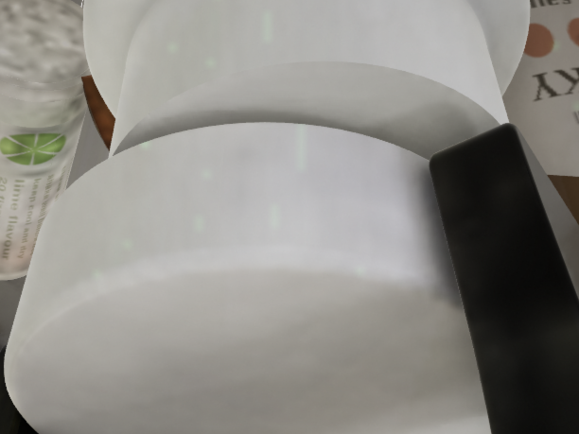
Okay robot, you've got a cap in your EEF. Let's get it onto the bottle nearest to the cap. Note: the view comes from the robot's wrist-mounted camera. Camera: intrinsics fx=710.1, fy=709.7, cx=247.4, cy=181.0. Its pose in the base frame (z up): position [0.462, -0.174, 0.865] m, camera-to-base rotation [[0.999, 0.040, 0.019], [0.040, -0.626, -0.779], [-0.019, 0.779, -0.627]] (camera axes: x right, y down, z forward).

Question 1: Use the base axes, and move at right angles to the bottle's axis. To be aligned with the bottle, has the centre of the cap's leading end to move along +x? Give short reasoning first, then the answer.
Move right ≈ 4.4 mm, along [1.00, 0.09, 0.00]
Move to the far side ≈ -6.6 mm, along [0.09, -1.00, 0.00]
x: 4.4 × 1.0 + -6.6 × 0.09 = 3.8 mm
Final answer: Yes
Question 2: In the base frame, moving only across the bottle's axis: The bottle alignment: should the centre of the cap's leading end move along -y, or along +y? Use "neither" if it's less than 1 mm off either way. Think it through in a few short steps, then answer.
Move right ≈ 4.4 mm, along [1.00, 0.09, 0.00]
Move to the far side ≈ -6.6 mm, along [0.09, -1.00, 0.00]
y: 4.4 × 0.09 + -6.6 × -1.0 = 7.0 mm
Final answer: +y
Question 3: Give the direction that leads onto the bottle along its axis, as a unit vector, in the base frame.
[0.00, 0.00, -1.00]
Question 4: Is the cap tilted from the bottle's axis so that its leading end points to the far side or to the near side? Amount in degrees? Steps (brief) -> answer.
Leading end at (267, 287)
10 mm back along its center line: (266, 377)
If it were straight, that would be at (266, 380)
The difference has a component of 3.1 px to the near side
At about 4.38 px/mm, that's 3.1 / 4.38 = 0.7 mm
Its back end leans asin(0.7 / 10) = 4° that way, so its leading end points to the far side
Final answer: Far side, 4°
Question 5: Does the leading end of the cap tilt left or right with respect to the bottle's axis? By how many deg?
0°
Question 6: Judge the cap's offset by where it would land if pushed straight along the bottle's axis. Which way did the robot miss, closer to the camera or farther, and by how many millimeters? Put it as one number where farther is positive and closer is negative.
+6.6 mm
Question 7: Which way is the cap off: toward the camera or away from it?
Away from the camera, 6.6 mm.
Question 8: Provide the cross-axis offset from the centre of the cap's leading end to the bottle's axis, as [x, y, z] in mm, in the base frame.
[3.8, 7.0, 0.0]
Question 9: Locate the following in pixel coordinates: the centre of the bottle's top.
(309, 216)
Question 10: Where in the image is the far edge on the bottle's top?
(307, 315)
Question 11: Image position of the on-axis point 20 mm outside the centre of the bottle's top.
(318, 414)
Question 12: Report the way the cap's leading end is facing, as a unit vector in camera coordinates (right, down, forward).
[0.02, -0.73, 0.68]
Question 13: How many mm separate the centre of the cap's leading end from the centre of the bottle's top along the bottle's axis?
4.2 mm
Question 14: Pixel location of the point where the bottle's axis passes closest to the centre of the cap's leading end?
(310, 252)
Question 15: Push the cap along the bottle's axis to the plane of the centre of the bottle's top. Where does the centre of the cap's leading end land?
(267, 253)
